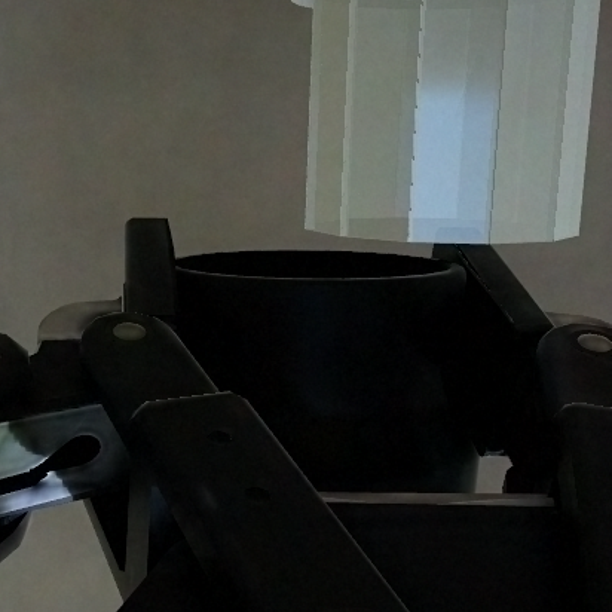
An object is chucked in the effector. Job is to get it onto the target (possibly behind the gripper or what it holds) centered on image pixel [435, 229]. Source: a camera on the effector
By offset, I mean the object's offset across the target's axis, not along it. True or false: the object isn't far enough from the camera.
True
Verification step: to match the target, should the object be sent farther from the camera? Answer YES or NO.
YES
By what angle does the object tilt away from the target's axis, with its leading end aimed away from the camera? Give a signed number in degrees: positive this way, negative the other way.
+1.5
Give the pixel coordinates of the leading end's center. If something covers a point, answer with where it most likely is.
x=308, y=262
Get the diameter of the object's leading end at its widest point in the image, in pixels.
307 px
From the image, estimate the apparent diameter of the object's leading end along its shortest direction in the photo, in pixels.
32 px
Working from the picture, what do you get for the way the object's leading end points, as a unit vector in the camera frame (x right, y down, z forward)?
[-0.01, -0.99, -0.17]
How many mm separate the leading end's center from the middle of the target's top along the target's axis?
5.1 mm
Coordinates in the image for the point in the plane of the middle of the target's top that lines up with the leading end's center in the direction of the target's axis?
x=310, y=229
